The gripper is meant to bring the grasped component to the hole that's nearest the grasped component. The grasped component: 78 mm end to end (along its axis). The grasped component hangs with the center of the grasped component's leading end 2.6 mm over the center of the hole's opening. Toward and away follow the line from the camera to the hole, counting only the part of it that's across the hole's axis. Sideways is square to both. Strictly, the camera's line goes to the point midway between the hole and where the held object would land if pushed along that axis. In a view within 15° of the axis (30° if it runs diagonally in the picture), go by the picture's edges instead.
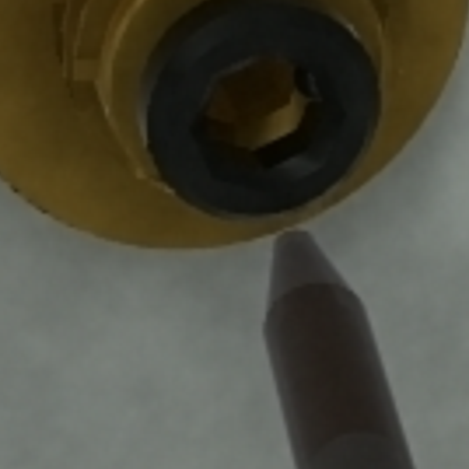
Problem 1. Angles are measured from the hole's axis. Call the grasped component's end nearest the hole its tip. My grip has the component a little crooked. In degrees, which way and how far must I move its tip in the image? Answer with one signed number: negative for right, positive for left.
6°

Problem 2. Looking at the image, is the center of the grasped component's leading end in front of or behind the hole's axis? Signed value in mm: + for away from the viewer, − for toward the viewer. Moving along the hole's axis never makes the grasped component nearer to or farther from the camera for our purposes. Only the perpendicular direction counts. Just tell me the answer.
9.1

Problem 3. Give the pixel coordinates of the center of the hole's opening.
x=268, y=121

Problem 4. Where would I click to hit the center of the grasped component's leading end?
x=293, y=247

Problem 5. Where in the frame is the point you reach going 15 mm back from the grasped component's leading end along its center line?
x=325, y=360

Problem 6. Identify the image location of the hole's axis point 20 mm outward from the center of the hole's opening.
x=336, y=248

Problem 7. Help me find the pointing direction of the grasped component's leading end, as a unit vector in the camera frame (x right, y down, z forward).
[-0.14, -0.42, 0.90]

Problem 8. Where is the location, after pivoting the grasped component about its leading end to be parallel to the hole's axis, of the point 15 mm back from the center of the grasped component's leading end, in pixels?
x=345, y=348

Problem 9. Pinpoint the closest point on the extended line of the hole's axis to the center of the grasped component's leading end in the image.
x=276, y=136

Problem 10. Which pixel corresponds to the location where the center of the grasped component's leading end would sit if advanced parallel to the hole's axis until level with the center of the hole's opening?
x=285, y=231
